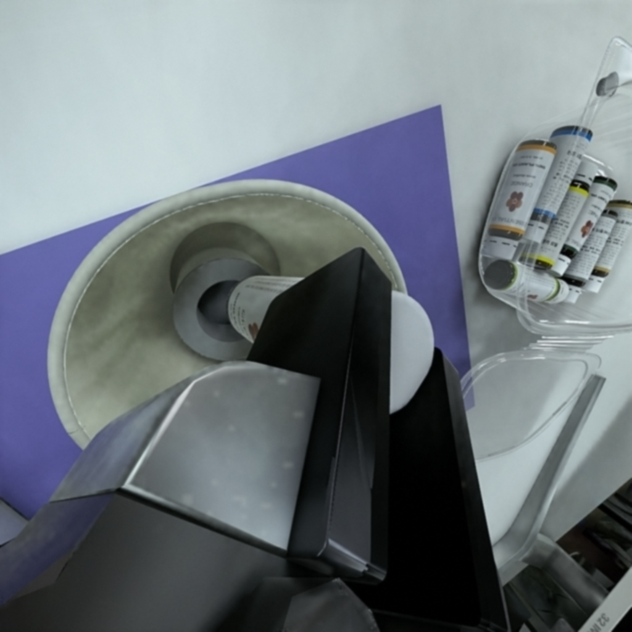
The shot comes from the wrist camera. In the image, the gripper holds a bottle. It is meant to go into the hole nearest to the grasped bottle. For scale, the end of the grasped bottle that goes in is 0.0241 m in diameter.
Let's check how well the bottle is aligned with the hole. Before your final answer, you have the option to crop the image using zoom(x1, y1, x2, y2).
zoom(170, 230, 330, 390)
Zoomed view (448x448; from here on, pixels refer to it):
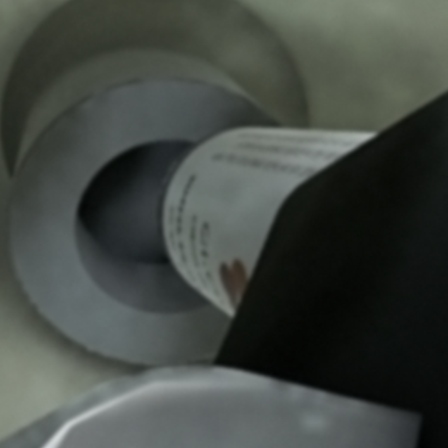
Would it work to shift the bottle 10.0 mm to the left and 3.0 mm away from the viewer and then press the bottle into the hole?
Not yet. Swing the bottle's tail end 10° to the left and 8° away from the viewer, pivoting on its leading end. Then make that move, and push it straight in.
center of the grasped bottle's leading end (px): (241, 213)
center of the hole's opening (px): (172, 229)
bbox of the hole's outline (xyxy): [74, 139, 262, 313]
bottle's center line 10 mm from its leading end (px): (263, 220)
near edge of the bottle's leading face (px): (204, 136)
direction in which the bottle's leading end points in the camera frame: [-0.46, -0.12, 0.88]
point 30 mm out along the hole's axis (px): (198, 304)
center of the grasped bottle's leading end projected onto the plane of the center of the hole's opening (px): (224, 185)
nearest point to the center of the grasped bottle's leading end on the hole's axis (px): (183, 262)
